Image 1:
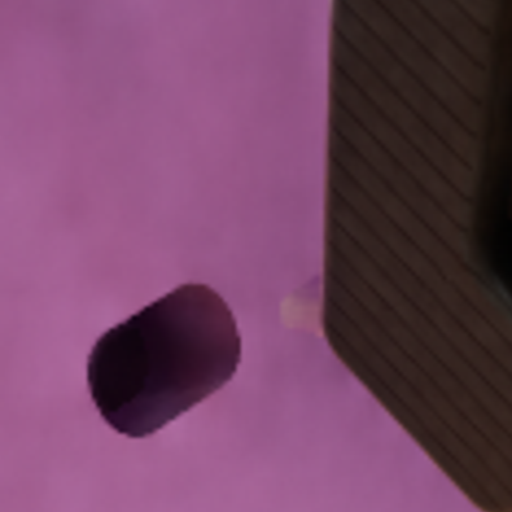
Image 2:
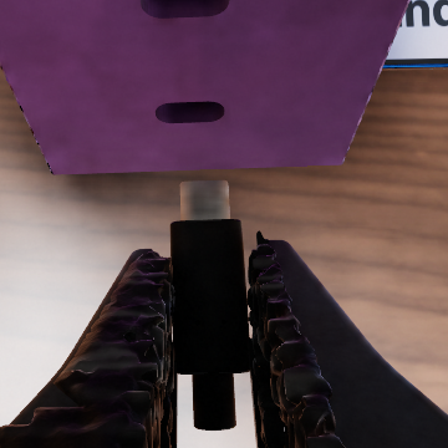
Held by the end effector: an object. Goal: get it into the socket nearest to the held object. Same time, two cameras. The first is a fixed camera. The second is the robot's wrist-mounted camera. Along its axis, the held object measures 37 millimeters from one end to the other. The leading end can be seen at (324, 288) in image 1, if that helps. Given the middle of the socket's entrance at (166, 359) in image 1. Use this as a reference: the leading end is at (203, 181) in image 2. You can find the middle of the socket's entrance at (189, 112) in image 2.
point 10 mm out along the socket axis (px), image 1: (261, 341)
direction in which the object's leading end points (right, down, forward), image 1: [-0.66, -0.17, 0.73]
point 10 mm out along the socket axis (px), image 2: (191, 160)
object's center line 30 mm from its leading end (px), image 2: (212, 377)
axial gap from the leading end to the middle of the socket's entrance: 15.2 mm
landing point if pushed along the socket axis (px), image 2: (200, 106)
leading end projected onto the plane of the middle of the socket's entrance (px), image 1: (174, 320)
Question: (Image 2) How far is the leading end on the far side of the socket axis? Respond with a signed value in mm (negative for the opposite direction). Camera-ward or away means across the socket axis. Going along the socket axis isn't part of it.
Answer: -1.9
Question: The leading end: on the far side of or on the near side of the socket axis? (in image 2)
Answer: near side
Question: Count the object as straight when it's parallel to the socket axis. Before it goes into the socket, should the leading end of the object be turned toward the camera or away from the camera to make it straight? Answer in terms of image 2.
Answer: away
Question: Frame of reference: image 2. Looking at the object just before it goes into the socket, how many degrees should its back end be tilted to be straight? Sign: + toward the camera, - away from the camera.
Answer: +15°
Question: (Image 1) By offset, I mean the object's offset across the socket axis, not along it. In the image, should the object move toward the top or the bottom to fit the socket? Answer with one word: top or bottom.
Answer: bottom
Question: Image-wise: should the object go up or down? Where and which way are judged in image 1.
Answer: Down
